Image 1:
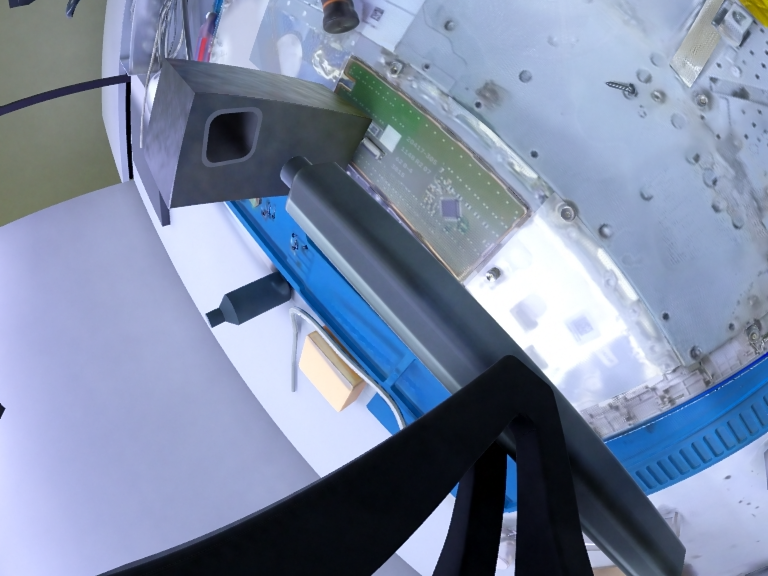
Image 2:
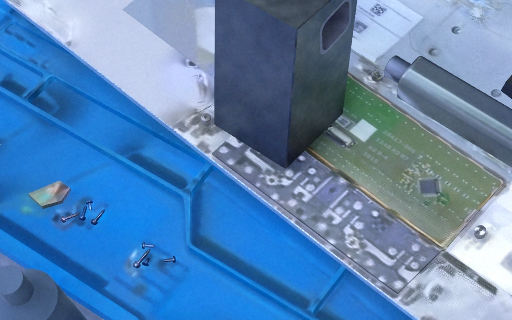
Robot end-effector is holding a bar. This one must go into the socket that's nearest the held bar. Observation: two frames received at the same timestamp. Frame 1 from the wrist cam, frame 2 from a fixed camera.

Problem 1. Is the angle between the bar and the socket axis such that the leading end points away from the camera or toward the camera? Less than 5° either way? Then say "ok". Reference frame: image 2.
ok

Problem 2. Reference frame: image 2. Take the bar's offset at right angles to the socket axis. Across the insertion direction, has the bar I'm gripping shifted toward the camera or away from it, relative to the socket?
It has shifted away from the camera.

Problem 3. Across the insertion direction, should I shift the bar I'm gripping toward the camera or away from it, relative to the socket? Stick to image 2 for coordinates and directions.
I should shift it toward the camera.

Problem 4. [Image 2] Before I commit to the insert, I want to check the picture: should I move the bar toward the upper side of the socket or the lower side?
Move it toward the upper side in the picture.

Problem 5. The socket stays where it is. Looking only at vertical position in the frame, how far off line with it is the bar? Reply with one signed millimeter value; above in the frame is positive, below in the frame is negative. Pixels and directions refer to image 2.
-3.2 mm

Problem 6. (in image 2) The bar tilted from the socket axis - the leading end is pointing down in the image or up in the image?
up
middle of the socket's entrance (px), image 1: (231, 137)
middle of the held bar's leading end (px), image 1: (293, 168)
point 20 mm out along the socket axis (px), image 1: (257, 167)
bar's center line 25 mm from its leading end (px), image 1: (343, 220)
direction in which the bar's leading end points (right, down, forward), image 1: [-0.66, -0.71, 0.24]
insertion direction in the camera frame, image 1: [-0.65, -0.71, 0.27]
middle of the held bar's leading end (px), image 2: (390, 65)
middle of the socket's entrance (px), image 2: (335, 26)
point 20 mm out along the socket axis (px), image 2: (375, 47)
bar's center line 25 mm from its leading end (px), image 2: (440, 95)
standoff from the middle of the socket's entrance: 26.3 mm
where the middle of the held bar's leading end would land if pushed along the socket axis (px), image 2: (338, 36)
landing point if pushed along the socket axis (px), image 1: (255, 129)
